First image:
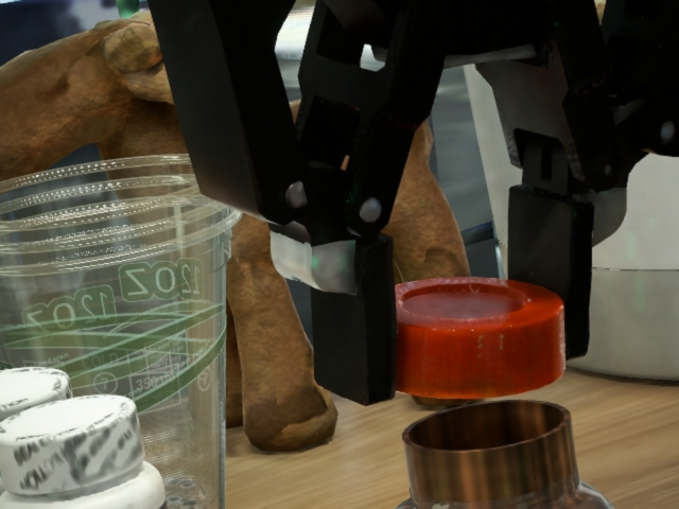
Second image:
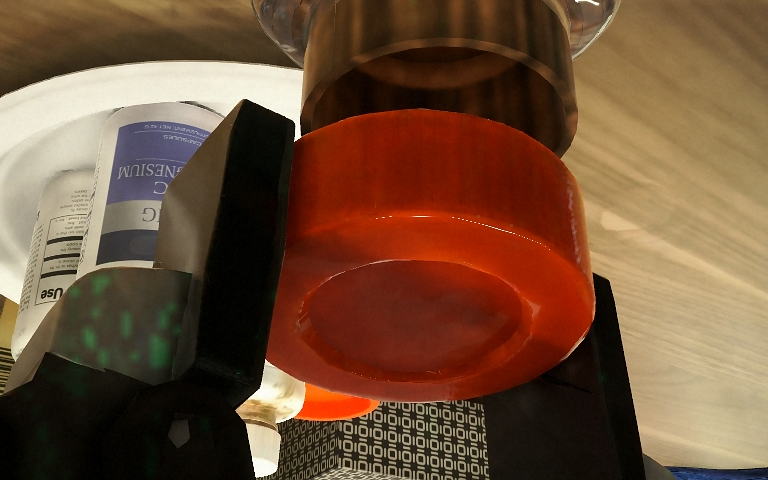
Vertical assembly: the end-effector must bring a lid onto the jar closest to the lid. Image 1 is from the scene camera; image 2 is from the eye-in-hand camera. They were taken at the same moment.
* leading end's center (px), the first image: (464, 368)
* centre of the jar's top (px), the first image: (486, 425)
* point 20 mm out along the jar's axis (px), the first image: (473, 336)
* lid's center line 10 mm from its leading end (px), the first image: (463, 324)
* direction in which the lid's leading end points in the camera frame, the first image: [0.02, 0.97, 0.25]
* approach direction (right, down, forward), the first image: [0.14, 0.97, 0.21]
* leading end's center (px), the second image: (414, 226)
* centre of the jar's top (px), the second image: (437, 132)
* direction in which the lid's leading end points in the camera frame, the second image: [0.02, -0.80, 0.59]
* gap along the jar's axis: 12 mm
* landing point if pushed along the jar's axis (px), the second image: (413, 150)
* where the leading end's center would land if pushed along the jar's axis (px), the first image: (471, 421)
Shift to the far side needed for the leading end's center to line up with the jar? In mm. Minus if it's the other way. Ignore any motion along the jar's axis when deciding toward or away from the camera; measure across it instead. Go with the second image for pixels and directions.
-4
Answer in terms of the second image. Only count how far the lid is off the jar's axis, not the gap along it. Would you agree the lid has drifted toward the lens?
No
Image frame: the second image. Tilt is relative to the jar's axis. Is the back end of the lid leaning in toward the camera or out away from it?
toward
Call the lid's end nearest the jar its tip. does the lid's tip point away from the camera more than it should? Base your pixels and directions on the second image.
yes
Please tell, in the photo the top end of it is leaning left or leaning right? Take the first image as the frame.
right
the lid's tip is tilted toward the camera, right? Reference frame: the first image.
no
